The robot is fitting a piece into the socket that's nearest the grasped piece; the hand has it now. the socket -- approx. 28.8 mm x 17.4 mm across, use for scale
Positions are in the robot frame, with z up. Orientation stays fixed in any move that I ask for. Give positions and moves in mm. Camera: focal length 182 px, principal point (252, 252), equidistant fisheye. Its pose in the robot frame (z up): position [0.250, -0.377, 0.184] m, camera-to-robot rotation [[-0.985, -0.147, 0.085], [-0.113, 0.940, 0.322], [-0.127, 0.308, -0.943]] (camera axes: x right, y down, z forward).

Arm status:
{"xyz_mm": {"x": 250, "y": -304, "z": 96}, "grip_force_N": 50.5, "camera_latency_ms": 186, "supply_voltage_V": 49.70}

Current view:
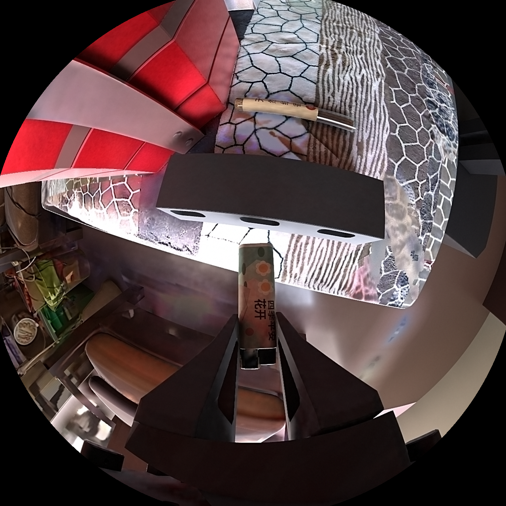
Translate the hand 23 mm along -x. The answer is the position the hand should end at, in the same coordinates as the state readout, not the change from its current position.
{"x": 227, "y": -304, "z": 96}
